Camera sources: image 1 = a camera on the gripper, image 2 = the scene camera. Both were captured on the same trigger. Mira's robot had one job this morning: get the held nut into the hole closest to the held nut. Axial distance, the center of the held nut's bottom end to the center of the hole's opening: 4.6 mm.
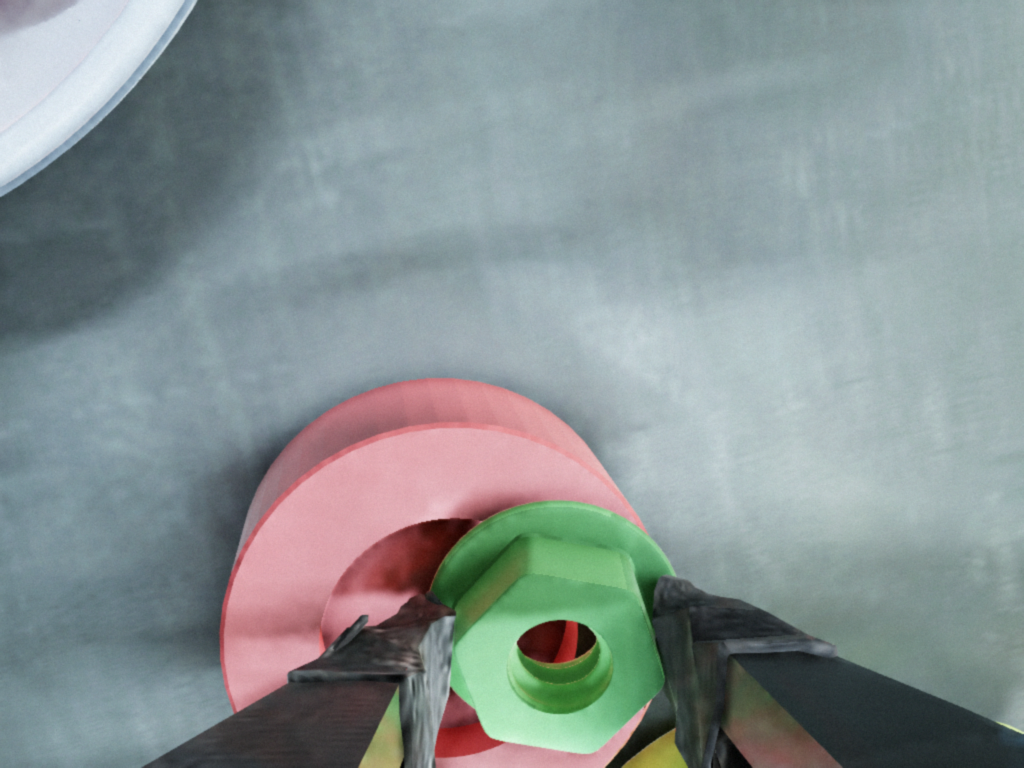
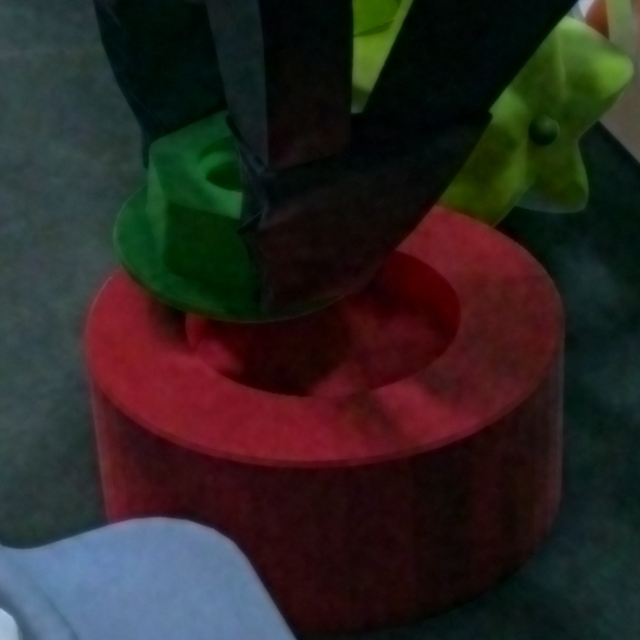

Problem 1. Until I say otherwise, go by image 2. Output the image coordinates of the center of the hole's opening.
(322, 314)
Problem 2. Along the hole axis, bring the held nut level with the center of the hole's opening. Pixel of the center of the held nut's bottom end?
(244, 274)
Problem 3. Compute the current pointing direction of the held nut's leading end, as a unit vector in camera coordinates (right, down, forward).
[-0.05, 0.80, 0.59]
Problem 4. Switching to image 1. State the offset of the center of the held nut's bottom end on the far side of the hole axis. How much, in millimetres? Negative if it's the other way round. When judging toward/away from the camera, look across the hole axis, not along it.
-2
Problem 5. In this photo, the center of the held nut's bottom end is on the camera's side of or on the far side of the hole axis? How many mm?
camera's side, 2 mm
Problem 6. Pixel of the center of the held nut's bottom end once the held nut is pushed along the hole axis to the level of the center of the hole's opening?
(548, 600)
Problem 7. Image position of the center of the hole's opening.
(450, 641)
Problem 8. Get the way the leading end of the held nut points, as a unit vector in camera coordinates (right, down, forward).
[-0.02, -0.30, 0.95]
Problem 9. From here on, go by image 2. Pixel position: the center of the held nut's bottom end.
(242, 245)
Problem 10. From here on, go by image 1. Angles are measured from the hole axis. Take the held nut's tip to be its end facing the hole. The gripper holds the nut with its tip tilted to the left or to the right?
The tip is tilted to the right.
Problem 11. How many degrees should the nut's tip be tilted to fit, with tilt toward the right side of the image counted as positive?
-7°
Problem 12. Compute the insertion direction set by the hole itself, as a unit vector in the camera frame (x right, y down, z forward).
[-0.13, -0.23, 0.96]
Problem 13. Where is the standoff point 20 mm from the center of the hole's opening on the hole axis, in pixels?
(463, 714)
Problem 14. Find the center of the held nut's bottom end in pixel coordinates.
(554, 615)
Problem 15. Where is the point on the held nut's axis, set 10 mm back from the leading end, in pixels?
(558, 654)
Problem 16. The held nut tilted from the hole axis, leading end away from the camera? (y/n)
no
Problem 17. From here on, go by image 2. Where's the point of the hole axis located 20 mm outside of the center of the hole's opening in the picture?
(315, 182)
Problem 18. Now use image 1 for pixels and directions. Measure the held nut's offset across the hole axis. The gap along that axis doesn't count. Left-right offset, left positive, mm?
-15 mm
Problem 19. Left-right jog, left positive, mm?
15 mm
